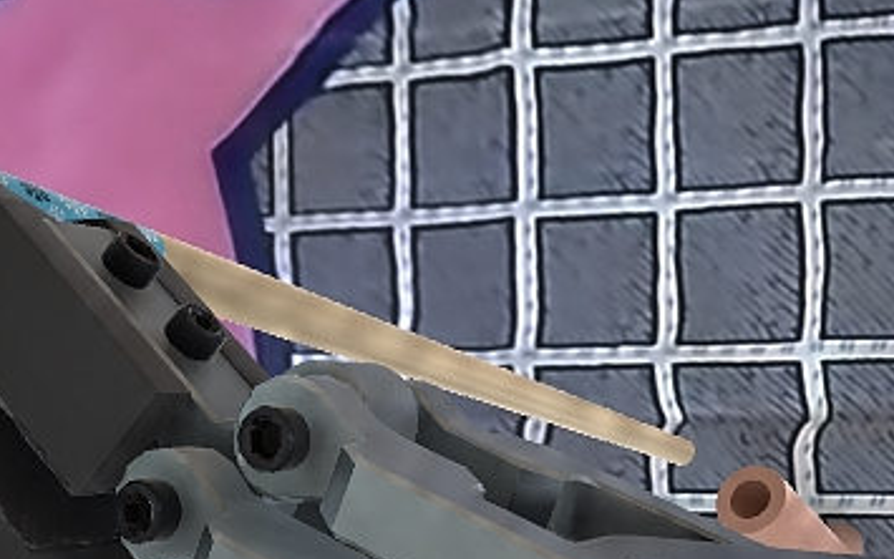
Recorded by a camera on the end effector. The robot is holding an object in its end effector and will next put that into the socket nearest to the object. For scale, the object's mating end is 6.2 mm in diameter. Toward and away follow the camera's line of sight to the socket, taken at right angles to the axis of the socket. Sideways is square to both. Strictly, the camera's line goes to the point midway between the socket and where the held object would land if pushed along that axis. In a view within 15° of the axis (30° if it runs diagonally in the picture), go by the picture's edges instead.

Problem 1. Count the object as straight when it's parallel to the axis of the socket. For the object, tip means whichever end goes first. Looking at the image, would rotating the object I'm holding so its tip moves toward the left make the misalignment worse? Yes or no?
No
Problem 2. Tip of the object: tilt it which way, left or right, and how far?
12° to the left
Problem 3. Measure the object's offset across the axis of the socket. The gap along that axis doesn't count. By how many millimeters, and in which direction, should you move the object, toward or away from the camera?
7.8 mm toward the camera
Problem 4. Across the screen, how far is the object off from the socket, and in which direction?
3.0 mm to the left
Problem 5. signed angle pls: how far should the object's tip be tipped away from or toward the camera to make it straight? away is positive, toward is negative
-12°
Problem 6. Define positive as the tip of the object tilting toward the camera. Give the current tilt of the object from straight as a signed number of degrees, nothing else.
-12
